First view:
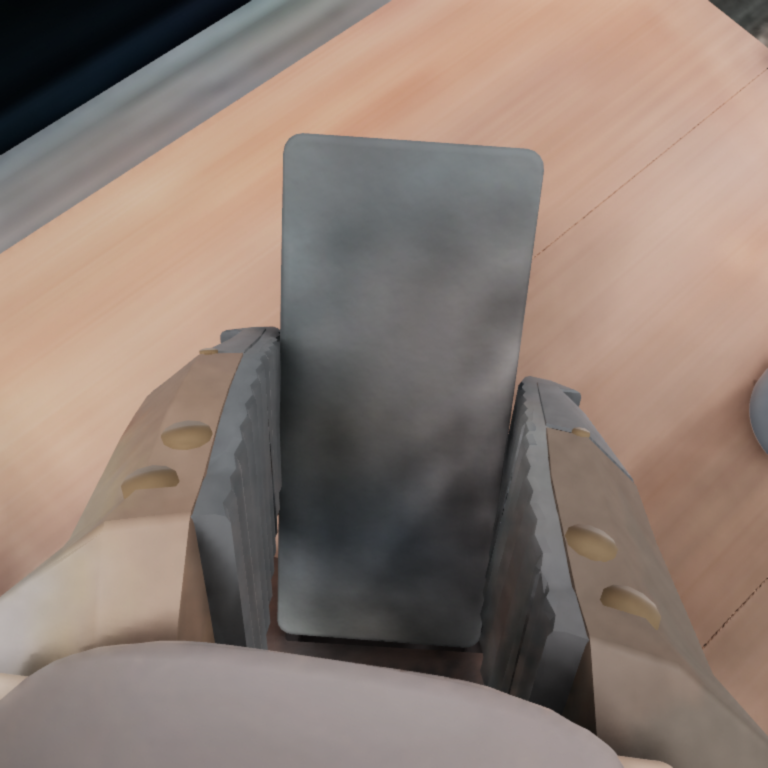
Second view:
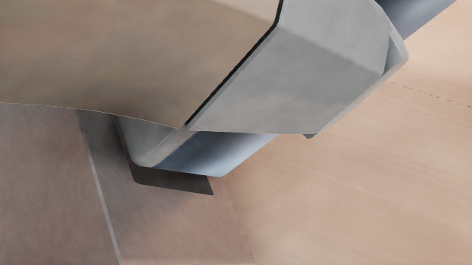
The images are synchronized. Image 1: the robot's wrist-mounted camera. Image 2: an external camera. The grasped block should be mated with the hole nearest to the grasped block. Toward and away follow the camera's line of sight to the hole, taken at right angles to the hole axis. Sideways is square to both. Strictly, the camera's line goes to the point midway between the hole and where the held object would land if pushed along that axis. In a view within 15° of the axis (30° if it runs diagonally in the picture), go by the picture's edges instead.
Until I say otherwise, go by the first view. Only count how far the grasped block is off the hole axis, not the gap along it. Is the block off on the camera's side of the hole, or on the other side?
the camera's side
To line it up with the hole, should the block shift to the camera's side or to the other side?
the other side
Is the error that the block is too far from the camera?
No
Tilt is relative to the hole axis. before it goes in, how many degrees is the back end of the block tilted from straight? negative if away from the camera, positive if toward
+5°
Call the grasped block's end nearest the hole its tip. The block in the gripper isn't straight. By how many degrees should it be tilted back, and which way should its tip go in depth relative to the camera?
5°, tip toward the camera
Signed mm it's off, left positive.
2 mm
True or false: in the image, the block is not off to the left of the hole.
False
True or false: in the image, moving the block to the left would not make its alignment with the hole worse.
False
